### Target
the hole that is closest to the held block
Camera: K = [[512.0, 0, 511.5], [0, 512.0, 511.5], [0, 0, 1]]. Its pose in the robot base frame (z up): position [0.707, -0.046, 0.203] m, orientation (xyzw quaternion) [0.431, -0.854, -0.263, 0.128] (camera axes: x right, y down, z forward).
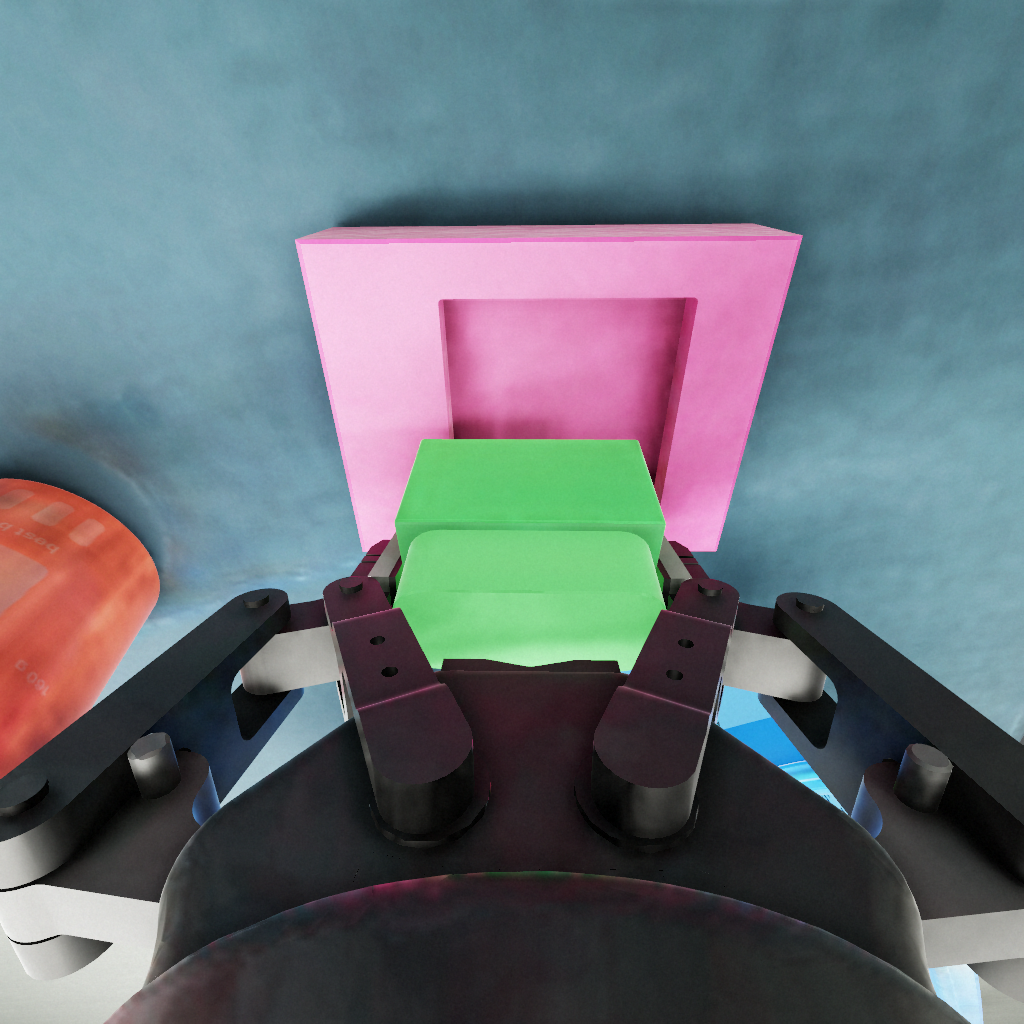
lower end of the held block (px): [528, 523]
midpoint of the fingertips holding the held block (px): [527, 555]
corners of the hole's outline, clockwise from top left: [437, 299], [698, 297], [659, 512], [455, 513]
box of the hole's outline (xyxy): [437, 297, 698, 513]
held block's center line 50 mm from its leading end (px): [528, 653]
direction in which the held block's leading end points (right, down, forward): [0.03, -0.61, 0.79]
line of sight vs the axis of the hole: 24°
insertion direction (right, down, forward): [0.01, -0.56, 0.83]
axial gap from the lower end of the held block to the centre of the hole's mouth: 7 mm
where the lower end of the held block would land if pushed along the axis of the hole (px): [527, 511]
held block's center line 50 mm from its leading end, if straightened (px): [532, 644]

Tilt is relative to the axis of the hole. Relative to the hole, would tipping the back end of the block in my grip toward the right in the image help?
Yes

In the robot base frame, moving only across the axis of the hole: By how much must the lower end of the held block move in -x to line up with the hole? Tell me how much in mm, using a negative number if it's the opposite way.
-21

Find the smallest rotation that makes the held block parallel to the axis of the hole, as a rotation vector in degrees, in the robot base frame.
[3, 2, 0]

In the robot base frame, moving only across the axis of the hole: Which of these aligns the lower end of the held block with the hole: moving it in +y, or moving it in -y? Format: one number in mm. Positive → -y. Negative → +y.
27

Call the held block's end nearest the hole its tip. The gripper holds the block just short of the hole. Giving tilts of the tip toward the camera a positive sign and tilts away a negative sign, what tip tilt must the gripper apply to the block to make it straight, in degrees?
-4°

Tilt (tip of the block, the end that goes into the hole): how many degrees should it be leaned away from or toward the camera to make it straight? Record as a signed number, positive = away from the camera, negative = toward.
4°

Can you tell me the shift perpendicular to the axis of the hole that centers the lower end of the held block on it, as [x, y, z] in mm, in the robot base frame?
[20.9, -27.3, 0.0]

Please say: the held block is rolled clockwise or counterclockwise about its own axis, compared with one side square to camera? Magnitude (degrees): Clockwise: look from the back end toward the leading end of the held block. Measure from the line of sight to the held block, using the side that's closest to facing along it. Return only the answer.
0°

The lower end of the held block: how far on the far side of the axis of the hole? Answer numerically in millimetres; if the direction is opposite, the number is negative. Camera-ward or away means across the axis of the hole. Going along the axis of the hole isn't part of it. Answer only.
32

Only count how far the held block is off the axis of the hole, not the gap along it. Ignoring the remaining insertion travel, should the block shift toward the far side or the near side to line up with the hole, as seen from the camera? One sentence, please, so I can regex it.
It should shift toward the near side.
